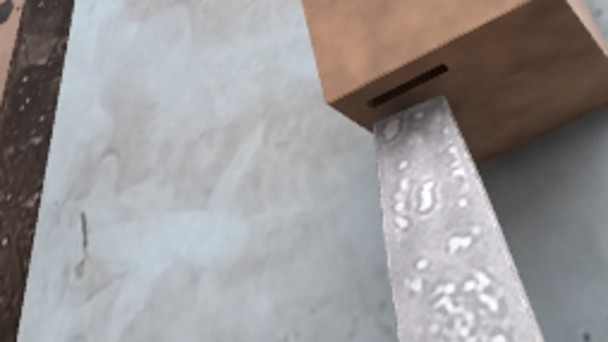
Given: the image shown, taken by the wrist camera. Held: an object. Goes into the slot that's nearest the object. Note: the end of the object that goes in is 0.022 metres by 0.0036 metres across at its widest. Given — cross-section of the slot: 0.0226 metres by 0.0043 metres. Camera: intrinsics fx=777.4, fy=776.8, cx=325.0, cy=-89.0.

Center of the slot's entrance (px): (407, 86)
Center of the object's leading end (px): (409, 112)
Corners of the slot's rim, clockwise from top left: (364, 103), (443, 63), (450, 69), (372, 108)
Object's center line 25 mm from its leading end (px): (429, 188)
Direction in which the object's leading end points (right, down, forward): [-0.08, -0.44, 0.89]
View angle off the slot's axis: 61°
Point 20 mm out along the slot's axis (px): (431, 161)
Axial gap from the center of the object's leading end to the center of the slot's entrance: 3.3 mm
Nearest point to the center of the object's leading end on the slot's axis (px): (410, 97)
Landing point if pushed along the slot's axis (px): (406, 101)
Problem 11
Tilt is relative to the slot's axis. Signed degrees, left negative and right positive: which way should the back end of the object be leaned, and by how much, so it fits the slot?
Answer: +2°
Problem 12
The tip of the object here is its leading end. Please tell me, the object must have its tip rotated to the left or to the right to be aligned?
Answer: To the left.
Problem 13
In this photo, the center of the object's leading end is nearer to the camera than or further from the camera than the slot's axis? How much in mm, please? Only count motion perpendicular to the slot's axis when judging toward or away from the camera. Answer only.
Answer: Further, 7.3 mm
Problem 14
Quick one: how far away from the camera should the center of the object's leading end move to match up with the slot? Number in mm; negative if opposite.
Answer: -7.3
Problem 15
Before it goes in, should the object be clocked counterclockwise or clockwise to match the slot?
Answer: counterclockwise
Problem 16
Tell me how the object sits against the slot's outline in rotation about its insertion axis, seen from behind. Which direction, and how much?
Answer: Clockwise, 9 degrees
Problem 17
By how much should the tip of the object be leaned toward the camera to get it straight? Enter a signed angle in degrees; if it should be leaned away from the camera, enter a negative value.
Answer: 21°
